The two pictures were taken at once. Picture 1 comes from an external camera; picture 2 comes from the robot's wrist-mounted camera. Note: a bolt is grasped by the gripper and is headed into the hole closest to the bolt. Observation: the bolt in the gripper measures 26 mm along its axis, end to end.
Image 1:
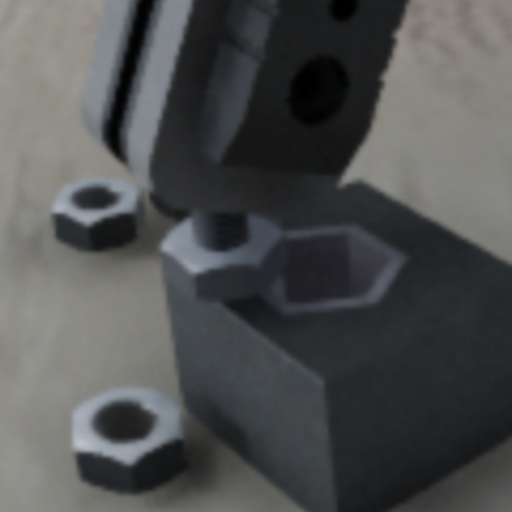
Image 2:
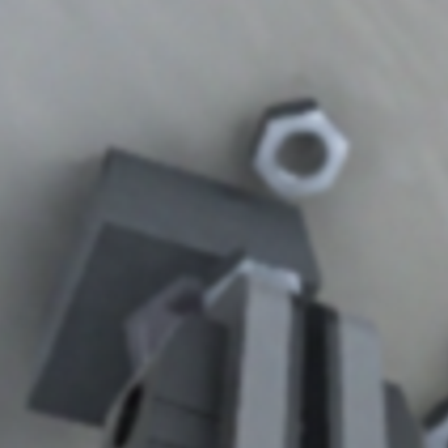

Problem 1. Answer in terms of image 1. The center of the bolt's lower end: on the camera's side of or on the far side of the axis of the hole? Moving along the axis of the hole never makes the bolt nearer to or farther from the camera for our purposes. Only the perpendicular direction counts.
Camera's side

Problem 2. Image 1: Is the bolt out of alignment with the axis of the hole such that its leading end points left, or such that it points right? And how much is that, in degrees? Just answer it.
Right, 1°

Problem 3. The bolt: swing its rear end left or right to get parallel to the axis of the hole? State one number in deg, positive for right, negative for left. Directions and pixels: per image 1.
1
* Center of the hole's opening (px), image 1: (321,266)
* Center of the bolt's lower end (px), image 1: (226,272)
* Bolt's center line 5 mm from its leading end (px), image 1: (221,230)
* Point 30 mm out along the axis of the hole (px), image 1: (305,4)
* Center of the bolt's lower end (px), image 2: (249,290)
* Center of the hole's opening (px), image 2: (193,340)
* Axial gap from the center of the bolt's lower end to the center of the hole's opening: 1.7 mm
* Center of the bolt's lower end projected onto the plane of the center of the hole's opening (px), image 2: (248,282)
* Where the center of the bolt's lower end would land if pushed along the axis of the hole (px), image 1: (228,285)

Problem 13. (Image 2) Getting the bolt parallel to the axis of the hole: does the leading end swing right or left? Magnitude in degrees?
Right, 1°
